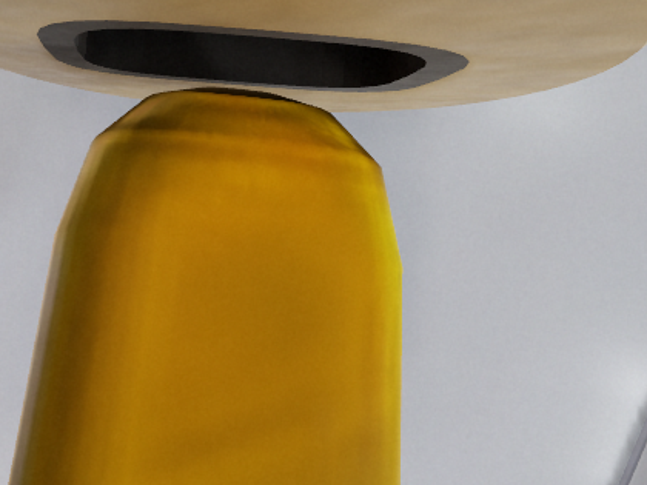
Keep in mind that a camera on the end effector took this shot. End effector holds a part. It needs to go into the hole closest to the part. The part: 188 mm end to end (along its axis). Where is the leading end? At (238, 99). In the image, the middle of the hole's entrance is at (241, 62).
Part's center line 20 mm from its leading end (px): (219, 319)
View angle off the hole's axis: 77°
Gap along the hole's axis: 3 mm
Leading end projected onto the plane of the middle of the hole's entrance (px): (241, 63)
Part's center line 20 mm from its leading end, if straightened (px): (221, 314)
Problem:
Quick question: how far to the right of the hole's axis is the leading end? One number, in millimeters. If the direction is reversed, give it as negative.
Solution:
0
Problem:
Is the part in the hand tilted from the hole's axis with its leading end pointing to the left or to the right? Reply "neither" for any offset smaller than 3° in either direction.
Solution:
neither
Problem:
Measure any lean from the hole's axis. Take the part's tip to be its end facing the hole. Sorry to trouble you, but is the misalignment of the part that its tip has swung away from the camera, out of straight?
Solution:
Yes
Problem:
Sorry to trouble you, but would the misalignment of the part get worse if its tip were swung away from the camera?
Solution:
Yes
